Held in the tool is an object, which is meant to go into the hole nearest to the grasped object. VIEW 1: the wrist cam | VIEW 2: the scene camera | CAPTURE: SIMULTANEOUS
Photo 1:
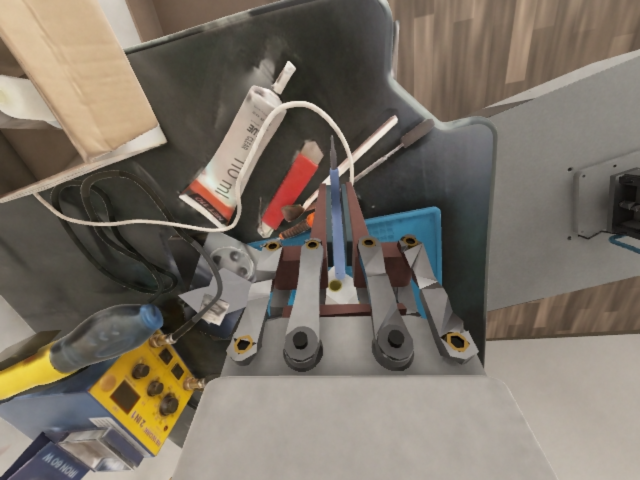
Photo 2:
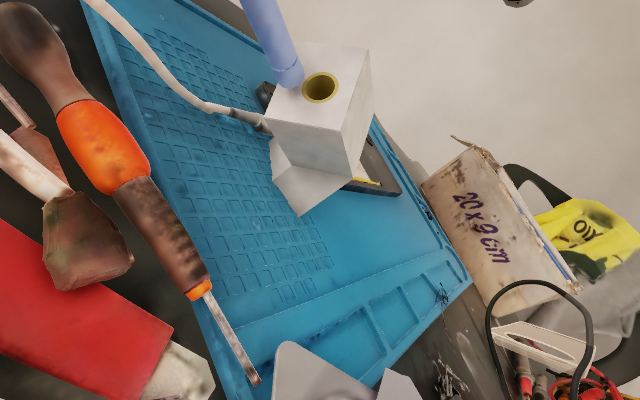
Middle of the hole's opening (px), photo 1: [335, 285]
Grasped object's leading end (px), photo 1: [340, 275]
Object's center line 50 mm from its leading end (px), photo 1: [338, 244]
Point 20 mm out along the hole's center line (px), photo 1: [333, 275]
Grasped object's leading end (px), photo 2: [292, 78]
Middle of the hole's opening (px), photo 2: [319, 87]
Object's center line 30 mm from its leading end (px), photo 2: [264, 15]
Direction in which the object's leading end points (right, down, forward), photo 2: [0.22, 0.35, 0.91]
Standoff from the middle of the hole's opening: 4.4 mm
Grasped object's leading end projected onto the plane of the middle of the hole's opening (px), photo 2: [295, 86]
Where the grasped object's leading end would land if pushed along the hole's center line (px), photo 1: [340, 278]
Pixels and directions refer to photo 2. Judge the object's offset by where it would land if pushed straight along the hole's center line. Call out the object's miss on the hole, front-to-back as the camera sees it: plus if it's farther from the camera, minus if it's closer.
+4.9 mm
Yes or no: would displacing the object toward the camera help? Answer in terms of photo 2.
Yes
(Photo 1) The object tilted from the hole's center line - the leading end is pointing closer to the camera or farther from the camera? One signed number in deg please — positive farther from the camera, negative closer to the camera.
-1
